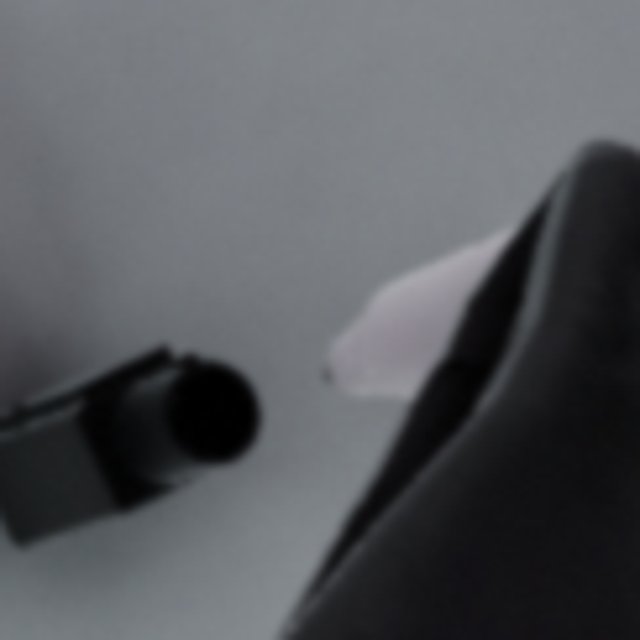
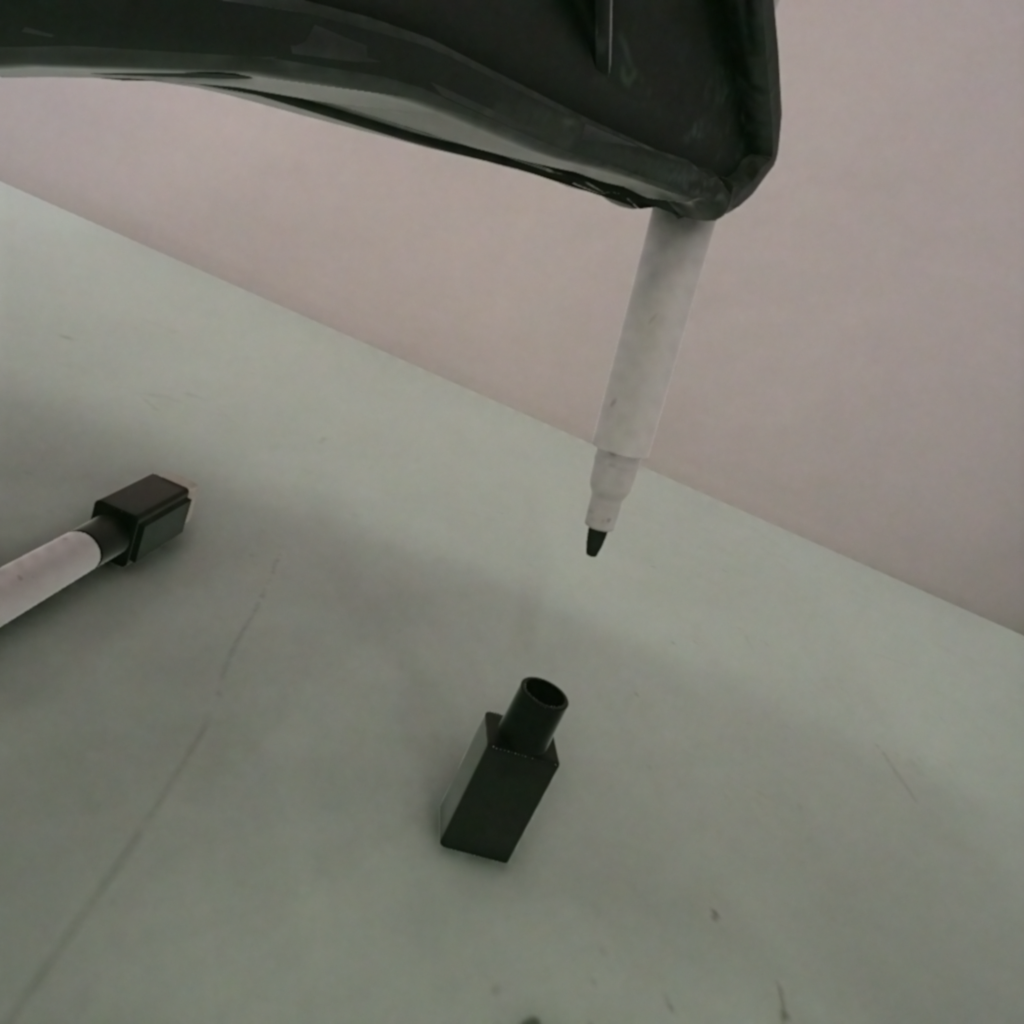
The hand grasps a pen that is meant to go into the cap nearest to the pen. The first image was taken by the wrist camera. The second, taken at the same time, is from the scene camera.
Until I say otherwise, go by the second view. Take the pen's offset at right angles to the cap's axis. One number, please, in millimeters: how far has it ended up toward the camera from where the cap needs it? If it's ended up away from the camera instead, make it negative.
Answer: +1.2 mm

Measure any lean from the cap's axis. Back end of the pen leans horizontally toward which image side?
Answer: Left
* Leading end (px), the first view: (334, 372)
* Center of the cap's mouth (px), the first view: (214, 412)
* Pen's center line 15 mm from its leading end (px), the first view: (402, 345)
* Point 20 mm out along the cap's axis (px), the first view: (329, 370)
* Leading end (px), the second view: (591, 555)
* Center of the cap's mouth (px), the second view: (545, 692)
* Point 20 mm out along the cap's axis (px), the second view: (594, 596)
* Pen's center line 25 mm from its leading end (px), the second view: (631, 407)
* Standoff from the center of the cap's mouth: 26.5 mm
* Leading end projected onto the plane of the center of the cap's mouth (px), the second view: (526, 686)
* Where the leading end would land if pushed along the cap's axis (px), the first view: (180, 428)

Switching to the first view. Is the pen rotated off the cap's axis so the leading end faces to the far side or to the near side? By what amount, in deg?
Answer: 11° to the far side

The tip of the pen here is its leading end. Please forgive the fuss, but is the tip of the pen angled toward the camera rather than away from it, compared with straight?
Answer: No
